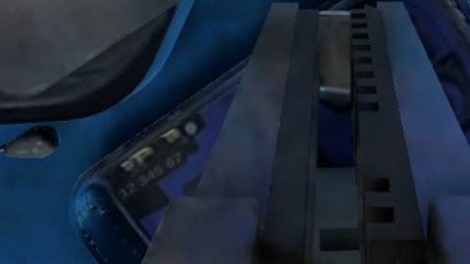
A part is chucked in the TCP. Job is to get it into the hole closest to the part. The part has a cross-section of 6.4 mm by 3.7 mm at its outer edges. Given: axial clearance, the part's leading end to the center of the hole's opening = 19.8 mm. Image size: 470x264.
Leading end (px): (337, 98)
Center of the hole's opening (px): (355, 238)
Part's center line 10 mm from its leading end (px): (338, 30)
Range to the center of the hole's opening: 10.4 cm
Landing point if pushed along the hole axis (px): (341, 228)

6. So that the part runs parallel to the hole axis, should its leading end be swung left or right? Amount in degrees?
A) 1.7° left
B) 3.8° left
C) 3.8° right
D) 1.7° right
D

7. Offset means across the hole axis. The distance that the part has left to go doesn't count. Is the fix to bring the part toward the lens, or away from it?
Toward the lens, 3.7 mm.

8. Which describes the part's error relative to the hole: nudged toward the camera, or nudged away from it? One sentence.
It's nudged away from the camera.

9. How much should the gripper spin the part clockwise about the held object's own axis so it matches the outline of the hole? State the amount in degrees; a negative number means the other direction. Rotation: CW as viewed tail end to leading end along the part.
-10.8

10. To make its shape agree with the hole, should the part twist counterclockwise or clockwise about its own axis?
Counterclockwise

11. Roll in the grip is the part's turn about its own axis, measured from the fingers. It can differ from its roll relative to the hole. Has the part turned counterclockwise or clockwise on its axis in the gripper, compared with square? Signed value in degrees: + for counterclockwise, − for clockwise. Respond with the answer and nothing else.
-9.8

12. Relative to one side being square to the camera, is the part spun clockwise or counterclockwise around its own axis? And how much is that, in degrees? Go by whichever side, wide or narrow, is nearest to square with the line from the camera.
9.4° clockwise

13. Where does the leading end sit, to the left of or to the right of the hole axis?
Left

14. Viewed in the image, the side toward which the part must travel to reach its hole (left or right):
Right
